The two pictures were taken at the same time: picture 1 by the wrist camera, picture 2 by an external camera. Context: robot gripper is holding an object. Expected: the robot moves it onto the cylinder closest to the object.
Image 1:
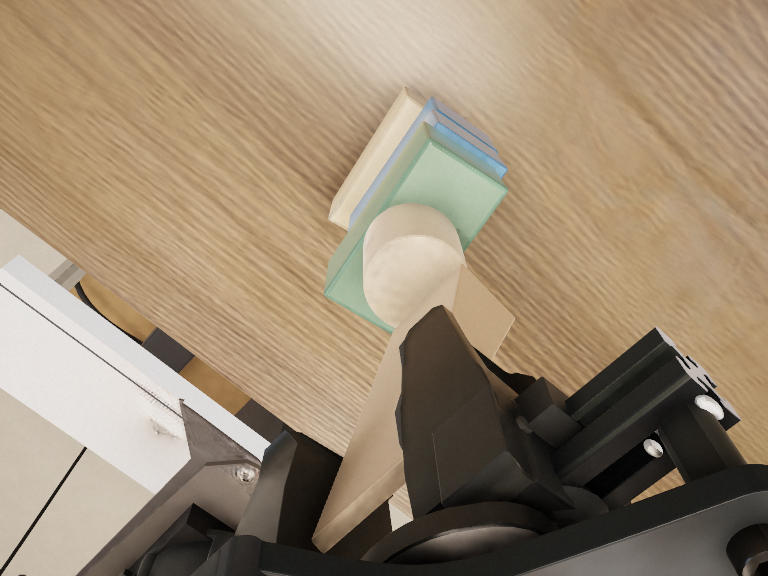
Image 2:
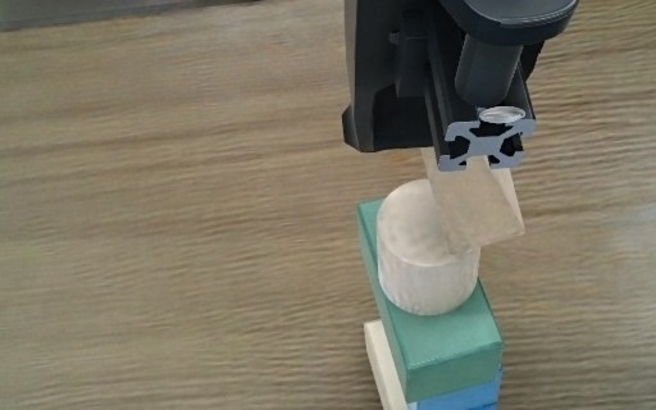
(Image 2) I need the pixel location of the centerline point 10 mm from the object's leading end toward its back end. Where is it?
(468, 185)
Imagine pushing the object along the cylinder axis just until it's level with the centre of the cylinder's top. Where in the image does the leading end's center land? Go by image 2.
(473, 214)
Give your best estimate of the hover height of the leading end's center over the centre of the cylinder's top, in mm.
5.9
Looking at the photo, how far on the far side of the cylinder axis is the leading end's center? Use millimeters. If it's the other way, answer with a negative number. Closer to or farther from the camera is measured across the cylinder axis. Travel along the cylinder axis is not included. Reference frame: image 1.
9.8
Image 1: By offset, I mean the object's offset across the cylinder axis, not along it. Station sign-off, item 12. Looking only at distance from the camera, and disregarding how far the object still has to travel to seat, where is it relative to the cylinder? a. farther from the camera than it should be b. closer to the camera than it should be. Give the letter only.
a
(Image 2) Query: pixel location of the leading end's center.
(475, 202)
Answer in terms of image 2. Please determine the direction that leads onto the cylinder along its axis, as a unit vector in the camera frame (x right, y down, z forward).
[0.09, 0.55, 0.83]
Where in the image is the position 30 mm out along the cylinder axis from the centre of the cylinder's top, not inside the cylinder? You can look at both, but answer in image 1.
(423, 333)
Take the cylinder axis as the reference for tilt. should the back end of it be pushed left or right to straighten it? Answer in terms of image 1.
right
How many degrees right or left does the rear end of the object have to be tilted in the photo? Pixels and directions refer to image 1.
12.2° right.
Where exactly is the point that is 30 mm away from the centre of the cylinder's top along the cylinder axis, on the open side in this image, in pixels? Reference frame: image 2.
(432, 154)
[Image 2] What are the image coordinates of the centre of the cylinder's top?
(429, 219)
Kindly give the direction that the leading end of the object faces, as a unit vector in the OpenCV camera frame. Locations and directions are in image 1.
[0.23, -0.24, 0.94]
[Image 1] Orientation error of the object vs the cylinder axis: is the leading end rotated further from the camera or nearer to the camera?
Further
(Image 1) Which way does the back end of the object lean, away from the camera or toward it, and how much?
Toward the camera, 10.5 degrees.
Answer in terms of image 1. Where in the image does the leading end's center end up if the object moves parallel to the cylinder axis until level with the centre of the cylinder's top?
(449, 312)
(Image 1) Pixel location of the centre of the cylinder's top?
(416, 285)
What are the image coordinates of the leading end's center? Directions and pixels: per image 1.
(451, 321)
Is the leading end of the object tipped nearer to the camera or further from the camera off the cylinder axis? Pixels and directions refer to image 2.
Further
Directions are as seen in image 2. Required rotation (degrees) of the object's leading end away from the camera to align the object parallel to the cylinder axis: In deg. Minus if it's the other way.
-7.2
